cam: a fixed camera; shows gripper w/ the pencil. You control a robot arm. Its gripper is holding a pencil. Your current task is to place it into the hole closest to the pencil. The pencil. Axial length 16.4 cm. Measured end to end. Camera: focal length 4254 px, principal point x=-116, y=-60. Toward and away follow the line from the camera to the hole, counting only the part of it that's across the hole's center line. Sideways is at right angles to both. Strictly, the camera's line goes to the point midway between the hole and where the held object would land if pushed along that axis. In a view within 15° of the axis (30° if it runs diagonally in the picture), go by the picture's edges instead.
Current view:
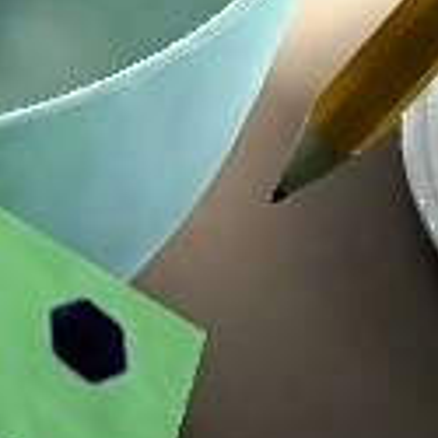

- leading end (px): x=273, y=201
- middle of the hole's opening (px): x=88, y=341
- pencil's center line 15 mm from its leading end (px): x=347, y=119
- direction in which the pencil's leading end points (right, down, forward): [-0.43, 0.59, 0.69]
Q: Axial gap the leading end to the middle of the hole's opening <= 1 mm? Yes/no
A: no
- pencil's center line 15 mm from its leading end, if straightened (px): x=355, y=130
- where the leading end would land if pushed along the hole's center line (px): x=138, y=316
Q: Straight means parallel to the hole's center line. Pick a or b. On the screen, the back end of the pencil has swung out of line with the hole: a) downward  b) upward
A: b
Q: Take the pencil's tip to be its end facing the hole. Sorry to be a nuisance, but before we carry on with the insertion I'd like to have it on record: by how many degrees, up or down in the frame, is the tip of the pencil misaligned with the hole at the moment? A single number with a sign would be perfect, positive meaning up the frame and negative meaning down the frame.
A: -5°
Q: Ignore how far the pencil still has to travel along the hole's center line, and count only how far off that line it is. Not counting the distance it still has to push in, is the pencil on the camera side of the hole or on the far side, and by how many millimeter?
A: On the far side, 7.9 mm.
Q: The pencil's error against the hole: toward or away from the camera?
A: Away
